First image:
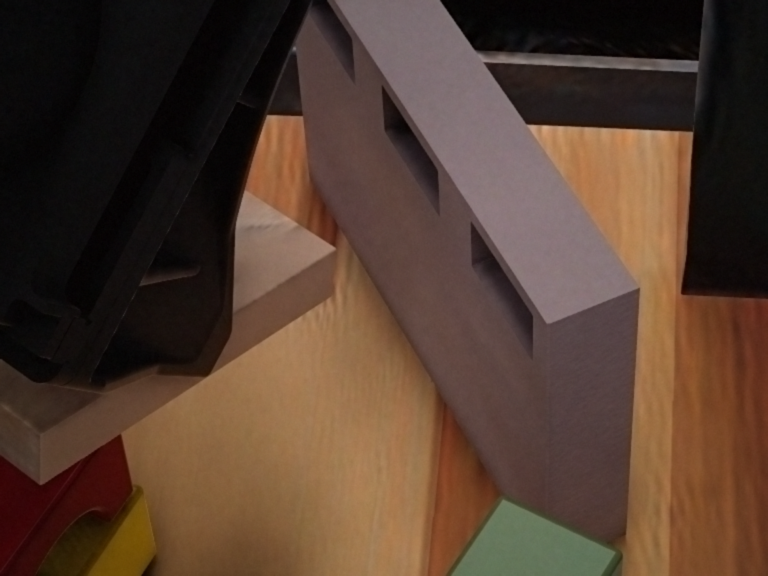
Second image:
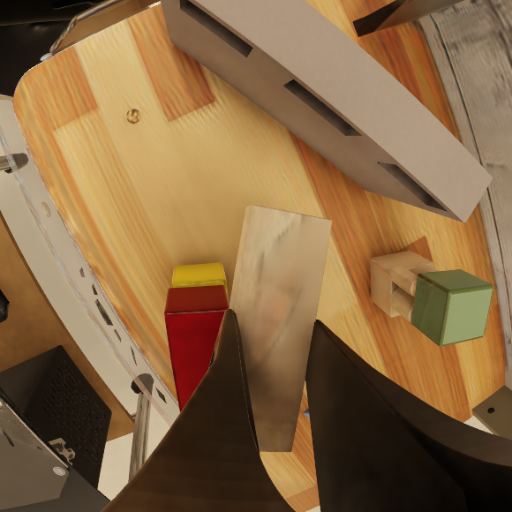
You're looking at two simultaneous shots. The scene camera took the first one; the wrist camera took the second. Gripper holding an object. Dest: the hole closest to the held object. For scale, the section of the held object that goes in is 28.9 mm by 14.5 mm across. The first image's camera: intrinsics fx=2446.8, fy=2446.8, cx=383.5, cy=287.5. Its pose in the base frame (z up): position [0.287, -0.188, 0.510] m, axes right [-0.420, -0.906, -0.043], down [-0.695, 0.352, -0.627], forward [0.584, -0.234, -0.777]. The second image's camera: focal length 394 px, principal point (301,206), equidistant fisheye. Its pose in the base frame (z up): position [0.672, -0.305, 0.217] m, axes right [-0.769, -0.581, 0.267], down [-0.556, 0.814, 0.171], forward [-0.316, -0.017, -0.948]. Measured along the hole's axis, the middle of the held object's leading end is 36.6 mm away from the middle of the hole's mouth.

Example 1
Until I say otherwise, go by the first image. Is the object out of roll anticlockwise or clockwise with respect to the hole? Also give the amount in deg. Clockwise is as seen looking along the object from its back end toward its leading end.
Anticlockwise, 4 degrees
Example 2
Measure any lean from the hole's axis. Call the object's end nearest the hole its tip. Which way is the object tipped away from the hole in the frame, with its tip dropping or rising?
rising
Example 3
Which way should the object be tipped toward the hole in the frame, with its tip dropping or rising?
dropping
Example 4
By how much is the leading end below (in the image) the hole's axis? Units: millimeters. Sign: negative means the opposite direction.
9.9
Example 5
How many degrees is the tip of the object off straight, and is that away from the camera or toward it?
25°, away from the camera
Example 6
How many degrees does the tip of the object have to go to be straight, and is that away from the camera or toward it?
25°, toward the camera
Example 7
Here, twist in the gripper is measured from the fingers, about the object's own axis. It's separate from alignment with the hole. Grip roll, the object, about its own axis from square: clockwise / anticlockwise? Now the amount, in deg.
Clockwise, 1 degree
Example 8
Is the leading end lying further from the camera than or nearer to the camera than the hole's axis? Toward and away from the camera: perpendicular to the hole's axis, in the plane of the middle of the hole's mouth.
Nearer
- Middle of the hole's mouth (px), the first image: (410,150)
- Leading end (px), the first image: (288,242)
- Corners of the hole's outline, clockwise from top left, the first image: (381,83), (438,170), (440,217), (384,131)
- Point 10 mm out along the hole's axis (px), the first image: (371,164)
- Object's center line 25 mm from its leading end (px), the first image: (211,289)
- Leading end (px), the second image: (288,212)
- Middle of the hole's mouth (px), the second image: (321,109)
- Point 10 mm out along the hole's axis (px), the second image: (305,131)
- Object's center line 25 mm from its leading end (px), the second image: (276,282)
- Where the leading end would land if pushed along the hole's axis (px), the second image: (347,130)
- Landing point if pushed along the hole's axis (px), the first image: (433,187)
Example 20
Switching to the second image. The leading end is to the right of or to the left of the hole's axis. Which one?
Right
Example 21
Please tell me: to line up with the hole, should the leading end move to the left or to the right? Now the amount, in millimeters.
Left, 11.9 mm
